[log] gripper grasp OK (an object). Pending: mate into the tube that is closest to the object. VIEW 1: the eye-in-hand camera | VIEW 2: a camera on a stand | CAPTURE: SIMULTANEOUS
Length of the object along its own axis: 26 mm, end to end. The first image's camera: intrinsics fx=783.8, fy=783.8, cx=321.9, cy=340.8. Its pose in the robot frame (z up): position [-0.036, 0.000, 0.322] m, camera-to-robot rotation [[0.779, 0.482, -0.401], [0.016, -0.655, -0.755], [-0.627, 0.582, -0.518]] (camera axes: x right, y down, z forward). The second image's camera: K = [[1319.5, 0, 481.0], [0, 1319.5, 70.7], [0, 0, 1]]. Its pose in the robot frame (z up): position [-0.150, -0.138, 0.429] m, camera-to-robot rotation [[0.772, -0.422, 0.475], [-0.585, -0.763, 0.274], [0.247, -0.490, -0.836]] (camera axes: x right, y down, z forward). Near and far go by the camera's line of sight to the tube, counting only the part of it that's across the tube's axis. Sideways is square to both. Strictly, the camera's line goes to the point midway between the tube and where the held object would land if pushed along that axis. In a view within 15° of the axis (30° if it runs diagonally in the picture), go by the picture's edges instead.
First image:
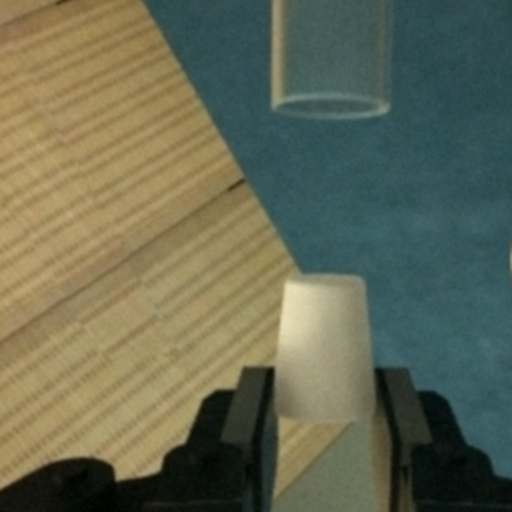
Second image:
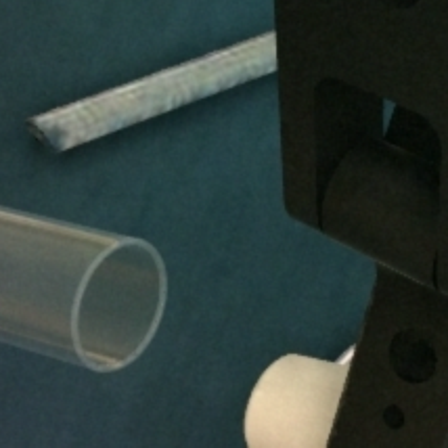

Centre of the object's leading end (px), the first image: (325, 277)
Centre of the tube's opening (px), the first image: (331, 110)
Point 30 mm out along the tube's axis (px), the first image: (328, 280)
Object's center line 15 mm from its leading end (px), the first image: (324, 354)
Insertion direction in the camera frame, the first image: [0.01, -0.99, -0.12]
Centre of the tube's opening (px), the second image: (123, 305)
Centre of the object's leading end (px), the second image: (274, 403)
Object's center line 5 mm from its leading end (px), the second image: (302, 414)
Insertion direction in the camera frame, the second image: [-0.89, -0.13, 0.44]
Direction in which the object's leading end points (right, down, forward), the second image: [-0.88, -0.20, 0.43]
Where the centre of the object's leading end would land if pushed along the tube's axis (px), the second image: (117, 357)
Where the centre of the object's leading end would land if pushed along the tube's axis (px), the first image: (327, 117)
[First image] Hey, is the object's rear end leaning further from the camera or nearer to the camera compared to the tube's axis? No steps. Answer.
Further
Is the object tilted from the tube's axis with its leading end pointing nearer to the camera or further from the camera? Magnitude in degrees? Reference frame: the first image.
4° nearer
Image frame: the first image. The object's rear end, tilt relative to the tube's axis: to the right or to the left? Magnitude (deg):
0°
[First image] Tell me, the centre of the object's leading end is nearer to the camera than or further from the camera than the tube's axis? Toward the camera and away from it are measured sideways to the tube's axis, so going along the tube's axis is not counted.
Further
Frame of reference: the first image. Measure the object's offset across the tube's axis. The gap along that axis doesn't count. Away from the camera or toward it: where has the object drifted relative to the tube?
Away from it
